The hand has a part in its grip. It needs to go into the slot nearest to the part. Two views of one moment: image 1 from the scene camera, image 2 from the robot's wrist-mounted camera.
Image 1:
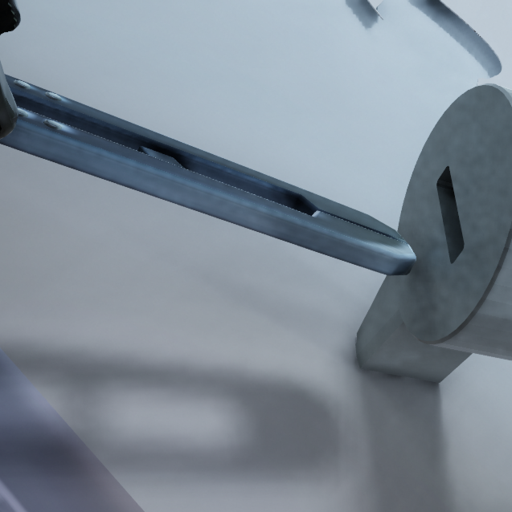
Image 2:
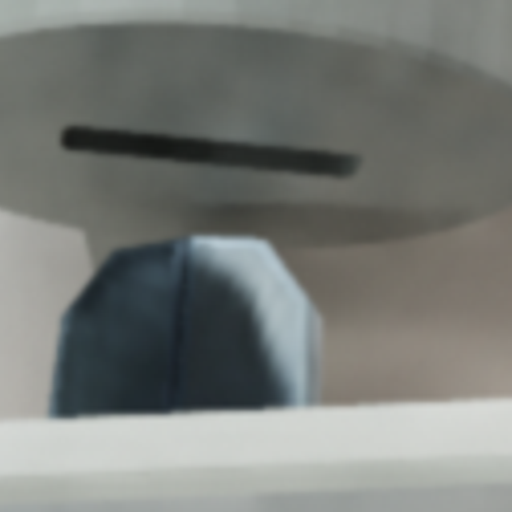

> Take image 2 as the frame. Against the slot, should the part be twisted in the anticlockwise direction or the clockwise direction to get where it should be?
clockwise
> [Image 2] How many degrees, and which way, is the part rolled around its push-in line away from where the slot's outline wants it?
25° counterclockwise.
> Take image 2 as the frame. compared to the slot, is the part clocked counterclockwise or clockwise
counterclockwise
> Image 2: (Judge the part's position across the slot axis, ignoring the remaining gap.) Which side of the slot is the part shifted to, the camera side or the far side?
The far side, 12.4 mm.
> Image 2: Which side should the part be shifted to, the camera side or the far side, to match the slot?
The camera side, 12.4 mm.
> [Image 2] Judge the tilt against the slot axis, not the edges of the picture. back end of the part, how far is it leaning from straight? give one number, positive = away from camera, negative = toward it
-8°
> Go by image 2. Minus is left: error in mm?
-0.7 mm
